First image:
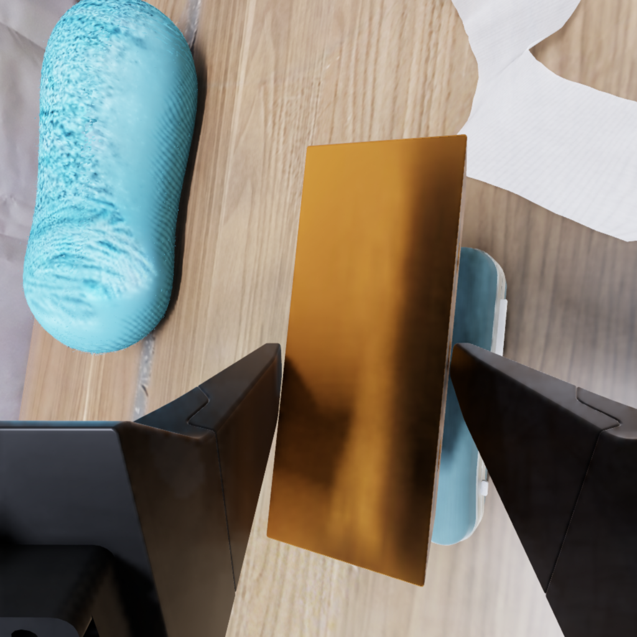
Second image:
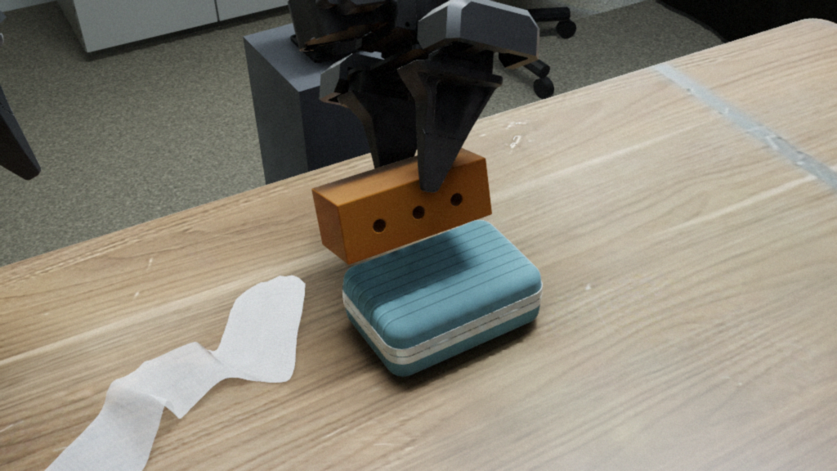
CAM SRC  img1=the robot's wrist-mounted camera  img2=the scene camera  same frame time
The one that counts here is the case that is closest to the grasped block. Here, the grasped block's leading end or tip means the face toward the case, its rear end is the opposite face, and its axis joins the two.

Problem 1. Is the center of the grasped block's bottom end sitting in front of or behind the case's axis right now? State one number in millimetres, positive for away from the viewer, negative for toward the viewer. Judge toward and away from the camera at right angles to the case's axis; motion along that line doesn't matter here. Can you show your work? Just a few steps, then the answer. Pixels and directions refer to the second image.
The second image: leading end at x=407, y=229, case at x=441, y=270
The first image: leading end at x=388, y=346, case at x=378, y=380
Let g be the gap along the axis, d the offset away from the second image's camera, and s the offset to the right in the second image
s ≈ -21.2 mm
In the second image it looks 26.2 mm out along the axis: 0.76 g + 0.64 d + 0.01 s = 26.2
In the first image it looks -4.5 mm out along the axis: 0.45 g - 0.67 d + 0.59 s = -4.5
Solving: g = 28.6 mm, d = 7.3 mm
Answer: +7.3
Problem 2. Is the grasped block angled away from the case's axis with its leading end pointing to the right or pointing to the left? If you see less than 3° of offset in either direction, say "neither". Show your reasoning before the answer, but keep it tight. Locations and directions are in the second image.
Leading end at x=407, y=229
30 mm back along its center line: x=401, y=186
If it were straight, that would be at x=406, y=191
The difference has a component of 5.1 px to the left
At about 1.6 px/mm, that's 5.1 / 1.6 = 3.2 mm
Its rear end leans asin(3.2 / 30) = 6° that way, so its leading end points to the right
Answer: Right
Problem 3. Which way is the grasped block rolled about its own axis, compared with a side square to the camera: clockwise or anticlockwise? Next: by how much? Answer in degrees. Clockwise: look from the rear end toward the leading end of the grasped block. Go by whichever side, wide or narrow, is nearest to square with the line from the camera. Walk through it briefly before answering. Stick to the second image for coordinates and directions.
Across its leading end, its midline runs from x=334, y=255 to x=476, y=206
Square to the camera, that would run from x=327, y=242 to x=487, y=217
So it's rolled about 24° anticlockwise
Answer: 24° anticlockwise
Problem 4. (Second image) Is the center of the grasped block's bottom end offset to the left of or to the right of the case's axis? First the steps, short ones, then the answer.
Leading end at x=407, y=229, case at x=441, y=270
Gap along the axis ≈ 28.6 mm
Pushed straight on, it lands at x=409, y=264
Its miss has a component of 32.2 px to the left
Scale that way ≈ 1.52 px/mm
Offset = 32.2 / 1.52 = 21.2 mm
Answer: Left
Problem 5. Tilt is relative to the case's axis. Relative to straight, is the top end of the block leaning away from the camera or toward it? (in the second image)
It leans 14 degrees away from the camera.
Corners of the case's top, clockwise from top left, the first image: x=325, y=257, x=476, y=252, x=448, y=541, x=299, y=481
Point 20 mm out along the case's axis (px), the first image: x=354, y=381
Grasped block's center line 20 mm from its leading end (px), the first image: x=376, y=347
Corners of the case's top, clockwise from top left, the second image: x=345, y=268, x=482, y=217, x=539, y=271, x=395, y=331
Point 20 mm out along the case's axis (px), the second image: x=441, y=246
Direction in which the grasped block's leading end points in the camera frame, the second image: [0.14, 0.90, 0.40]
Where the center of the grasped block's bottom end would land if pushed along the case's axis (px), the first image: x=419, y=349
